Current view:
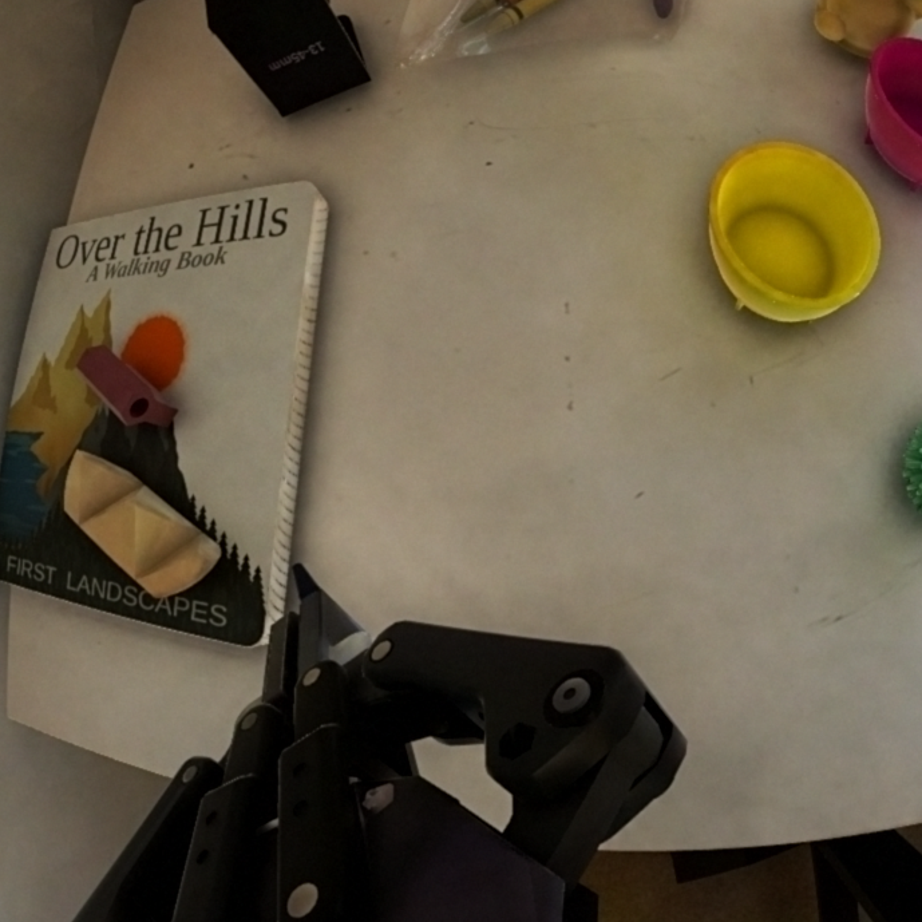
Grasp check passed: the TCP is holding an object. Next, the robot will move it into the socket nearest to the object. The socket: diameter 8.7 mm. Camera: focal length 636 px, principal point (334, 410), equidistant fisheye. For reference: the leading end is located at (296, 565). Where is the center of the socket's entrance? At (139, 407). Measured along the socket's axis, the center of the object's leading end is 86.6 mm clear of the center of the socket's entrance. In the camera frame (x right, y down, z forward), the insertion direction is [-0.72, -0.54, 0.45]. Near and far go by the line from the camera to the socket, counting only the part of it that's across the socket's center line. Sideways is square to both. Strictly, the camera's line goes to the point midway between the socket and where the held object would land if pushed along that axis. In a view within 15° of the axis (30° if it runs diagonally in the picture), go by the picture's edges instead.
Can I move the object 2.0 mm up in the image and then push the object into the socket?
Not yet. Tilt the object's tail end 19° up in the image and 12° farther from the camera, pivoting on its leading end. Then make that move, and push it straight in.
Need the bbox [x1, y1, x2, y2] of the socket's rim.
[129, 397, 148, 417]
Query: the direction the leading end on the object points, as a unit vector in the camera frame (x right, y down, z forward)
[-0.40, -0.64, 0.66]
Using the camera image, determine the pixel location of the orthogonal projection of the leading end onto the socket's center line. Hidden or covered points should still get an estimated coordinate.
(301, 560)
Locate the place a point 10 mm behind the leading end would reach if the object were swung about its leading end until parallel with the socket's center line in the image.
(319, 586)
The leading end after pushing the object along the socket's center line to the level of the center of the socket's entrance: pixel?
(135, 411)
